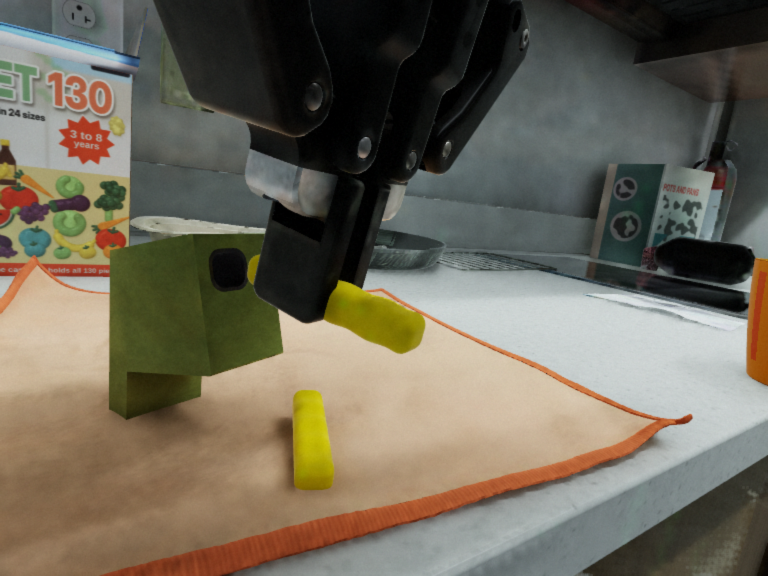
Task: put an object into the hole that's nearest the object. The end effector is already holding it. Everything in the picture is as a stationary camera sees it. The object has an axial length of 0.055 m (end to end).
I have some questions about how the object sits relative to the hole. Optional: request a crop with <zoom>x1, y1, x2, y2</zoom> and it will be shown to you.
<zoom>170, 150, 400, 380</zoom>
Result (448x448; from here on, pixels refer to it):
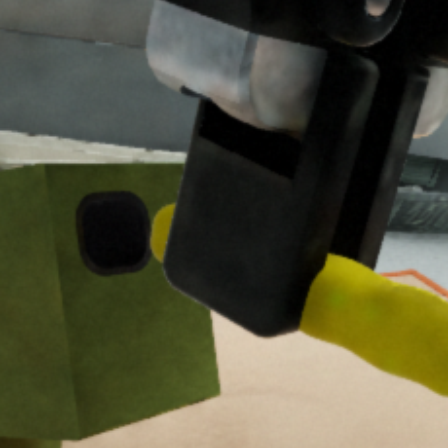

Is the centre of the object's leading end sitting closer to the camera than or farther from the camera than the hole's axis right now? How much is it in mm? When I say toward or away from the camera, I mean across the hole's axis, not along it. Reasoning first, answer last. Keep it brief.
Leading end at (171, 226), hole at (115, 233)
Gap along the axis ≈ 12.8 mm
Pushed straight in, it lands at (114, 233)
Its miss has a component of 0.8 px closer to the camera
Scale that way ≈ 5.12 px/mm
Offset = 0.8 / 5.12 = 0.2 mm
=> 0.2 mm closer

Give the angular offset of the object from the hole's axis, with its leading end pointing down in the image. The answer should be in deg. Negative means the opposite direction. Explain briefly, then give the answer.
Leading end at (171, 226)
30 mm back along its center line: (324, 293)
If it were straight, that would be at (328, 206)
The difference has a component of 86.7 px down in the image
At about 7.45 px/mm, that's 86.7 / 7.45 = 11.6 mm
Its rear end leans asin(11.6 / 30) = 23° that way, so its leading end points up in the image
=> -23
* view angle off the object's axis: 47 deg
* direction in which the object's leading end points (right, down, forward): [-0.82, -0.33, 0.47]
